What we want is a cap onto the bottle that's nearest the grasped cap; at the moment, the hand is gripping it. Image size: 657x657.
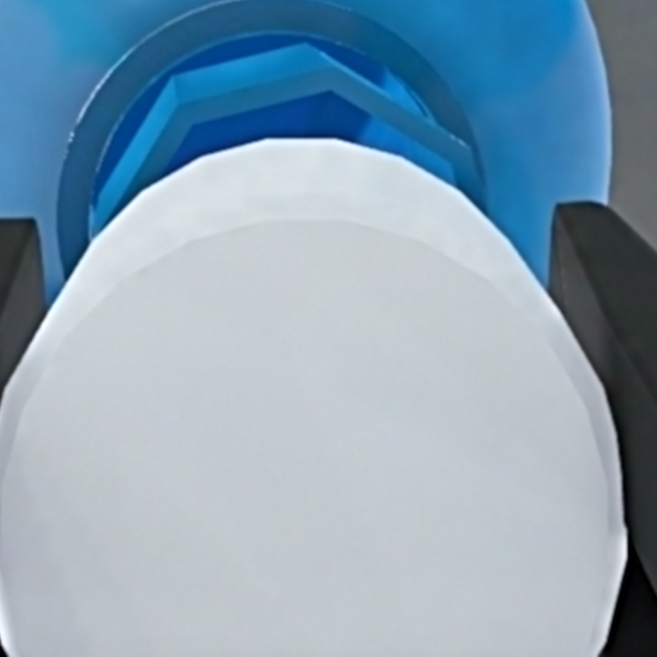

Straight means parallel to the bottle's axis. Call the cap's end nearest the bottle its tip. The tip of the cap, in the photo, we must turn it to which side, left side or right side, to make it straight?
left
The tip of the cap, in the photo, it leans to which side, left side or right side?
right
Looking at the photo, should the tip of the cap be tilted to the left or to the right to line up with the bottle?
To the left.
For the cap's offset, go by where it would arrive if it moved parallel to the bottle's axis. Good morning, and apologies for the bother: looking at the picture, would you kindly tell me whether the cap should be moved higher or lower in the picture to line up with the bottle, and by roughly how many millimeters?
Higher, by 6.8 mm
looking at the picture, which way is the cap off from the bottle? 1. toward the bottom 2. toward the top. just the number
1
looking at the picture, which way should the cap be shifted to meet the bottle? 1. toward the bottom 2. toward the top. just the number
2
